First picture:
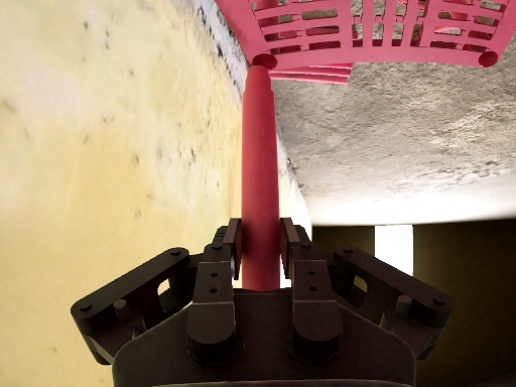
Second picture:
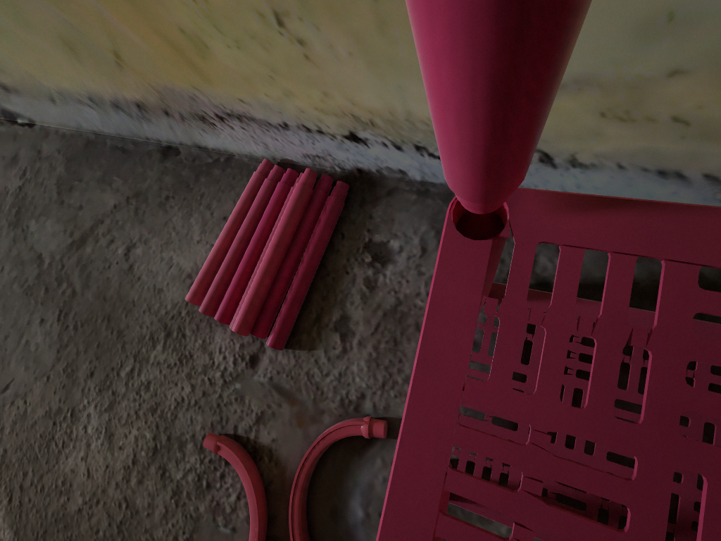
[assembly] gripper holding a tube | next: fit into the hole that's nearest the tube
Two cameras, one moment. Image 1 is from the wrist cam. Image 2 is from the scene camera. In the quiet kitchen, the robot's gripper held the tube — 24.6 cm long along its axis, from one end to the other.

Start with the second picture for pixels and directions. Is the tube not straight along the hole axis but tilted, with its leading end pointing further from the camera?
Yes

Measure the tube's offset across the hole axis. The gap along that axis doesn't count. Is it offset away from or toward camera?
Away
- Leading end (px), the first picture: (257, 72)
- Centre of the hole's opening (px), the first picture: (264, 62)
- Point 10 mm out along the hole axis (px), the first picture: (264, 70)
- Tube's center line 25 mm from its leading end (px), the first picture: (258, 96)
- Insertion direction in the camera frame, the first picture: [0.04, -0.97, 0.22]
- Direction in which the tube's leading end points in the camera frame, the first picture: [-0.01, -0.97, 0.26]
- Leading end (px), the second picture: (482, 190)
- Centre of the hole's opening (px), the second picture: (479, 214)
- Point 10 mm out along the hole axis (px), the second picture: (480, 205)
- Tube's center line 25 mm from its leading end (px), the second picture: (484, 163)
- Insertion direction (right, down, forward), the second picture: [0.31, 0.18, 0.93]
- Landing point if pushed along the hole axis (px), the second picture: (482, 201)
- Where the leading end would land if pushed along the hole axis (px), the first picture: (258, 63)
